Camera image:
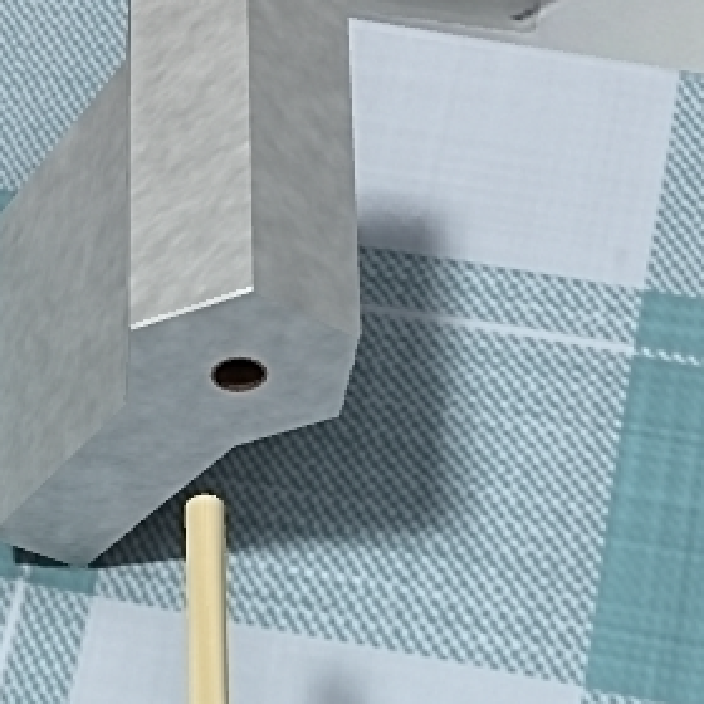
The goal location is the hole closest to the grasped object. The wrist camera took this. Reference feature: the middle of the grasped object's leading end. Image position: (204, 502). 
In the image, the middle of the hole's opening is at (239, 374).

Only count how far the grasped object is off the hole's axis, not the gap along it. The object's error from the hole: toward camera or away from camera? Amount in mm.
Toward camera, 8.3 mm.

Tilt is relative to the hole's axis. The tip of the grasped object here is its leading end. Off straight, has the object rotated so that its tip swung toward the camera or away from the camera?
Toward the camera

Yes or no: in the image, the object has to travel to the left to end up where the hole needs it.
No

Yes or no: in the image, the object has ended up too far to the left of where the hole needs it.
Yes

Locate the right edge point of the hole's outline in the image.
(264, 373)

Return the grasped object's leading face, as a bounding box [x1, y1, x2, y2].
[185, 492, 224, 511]

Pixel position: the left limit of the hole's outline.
(213, 375)

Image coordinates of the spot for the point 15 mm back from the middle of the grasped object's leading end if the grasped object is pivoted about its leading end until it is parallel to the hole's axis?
(205, 605)

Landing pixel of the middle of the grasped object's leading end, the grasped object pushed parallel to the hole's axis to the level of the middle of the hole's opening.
(203, 336)
